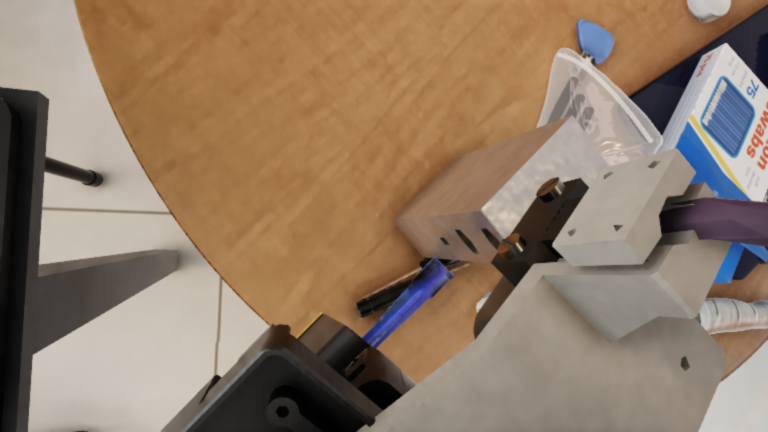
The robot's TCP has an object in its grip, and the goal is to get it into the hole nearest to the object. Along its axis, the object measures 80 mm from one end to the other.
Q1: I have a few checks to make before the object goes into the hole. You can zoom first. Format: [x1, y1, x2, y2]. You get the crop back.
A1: [340, 220, 490, 370]
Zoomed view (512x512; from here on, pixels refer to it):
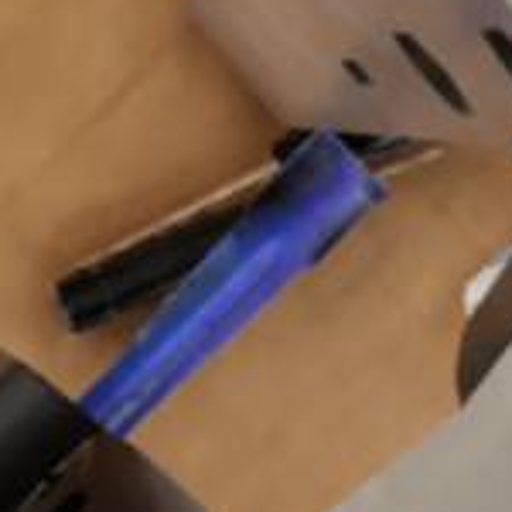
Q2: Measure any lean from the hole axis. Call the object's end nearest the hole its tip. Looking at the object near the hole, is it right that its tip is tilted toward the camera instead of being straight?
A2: Yes
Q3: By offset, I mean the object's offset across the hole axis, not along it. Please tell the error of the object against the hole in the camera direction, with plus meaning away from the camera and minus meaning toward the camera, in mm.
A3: +2.0 mm
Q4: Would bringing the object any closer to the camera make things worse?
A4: No
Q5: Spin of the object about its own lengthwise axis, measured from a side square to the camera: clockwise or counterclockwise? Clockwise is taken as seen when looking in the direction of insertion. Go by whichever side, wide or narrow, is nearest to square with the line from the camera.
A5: Clockwise
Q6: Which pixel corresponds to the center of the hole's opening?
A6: (434, 73)
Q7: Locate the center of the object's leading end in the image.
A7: (357, 158)
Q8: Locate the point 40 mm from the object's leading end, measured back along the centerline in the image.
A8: (126, 395)
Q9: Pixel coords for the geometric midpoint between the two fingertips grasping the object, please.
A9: (42, 472)
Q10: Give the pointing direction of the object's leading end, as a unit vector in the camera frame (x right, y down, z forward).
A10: [0.70, -0.72, -0.02]
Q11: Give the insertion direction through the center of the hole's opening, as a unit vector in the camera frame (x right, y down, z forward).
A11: [0.70, -0.66, 0.27]
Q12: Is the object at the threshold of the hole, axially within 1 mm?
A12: No
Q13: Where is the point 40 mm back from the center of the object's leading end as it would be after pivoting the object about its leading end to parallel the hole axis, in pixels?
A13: (124, 402)
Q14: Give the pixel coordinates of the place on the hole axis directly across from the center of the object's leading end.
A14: (358, 152)
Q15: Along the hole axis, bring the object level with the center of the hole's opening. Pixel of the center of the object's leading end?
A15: (432, 79)
